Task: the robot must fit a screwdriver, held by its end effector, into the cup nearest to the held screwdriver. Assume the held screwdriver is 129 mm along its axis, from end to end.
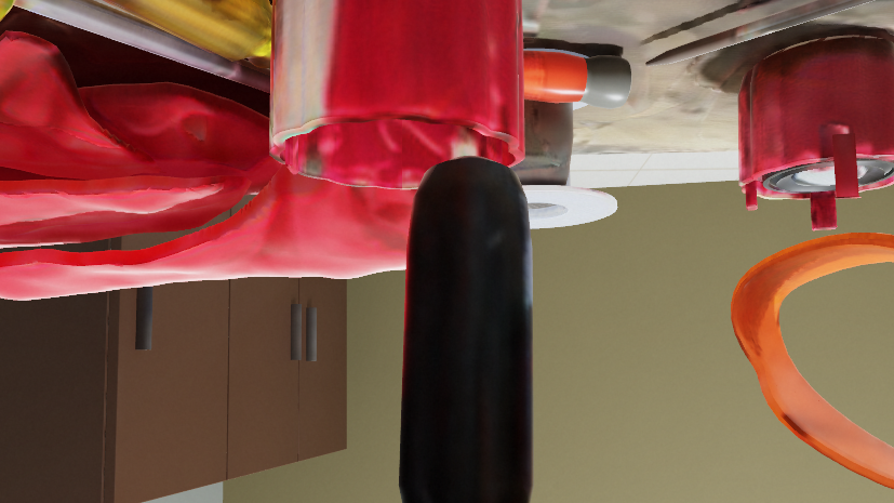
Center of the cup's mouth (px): [400, 158]
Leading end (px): [470, 168]
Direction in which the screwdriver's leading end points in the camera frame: [0.00, -0.96, 0.29]
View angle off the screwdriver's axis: 63°
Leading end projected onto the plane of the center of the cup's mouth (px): [470, 118]
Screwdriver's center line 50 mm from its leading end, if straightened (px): [475, 464]
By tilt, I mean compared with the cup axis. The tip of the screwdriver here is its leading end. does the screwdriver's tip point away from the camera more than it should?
yes
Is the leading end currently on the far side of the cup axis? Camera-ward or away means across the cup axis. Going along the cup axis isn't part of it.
No
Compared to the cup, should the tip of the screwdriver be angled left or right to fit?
Left.
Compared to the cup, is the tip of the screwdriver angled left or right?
Right.
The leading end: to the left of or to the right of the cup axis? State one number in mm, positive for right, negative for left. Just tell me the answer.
13
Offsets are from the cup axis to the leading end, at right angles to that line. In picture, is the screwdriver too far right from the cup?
Yes
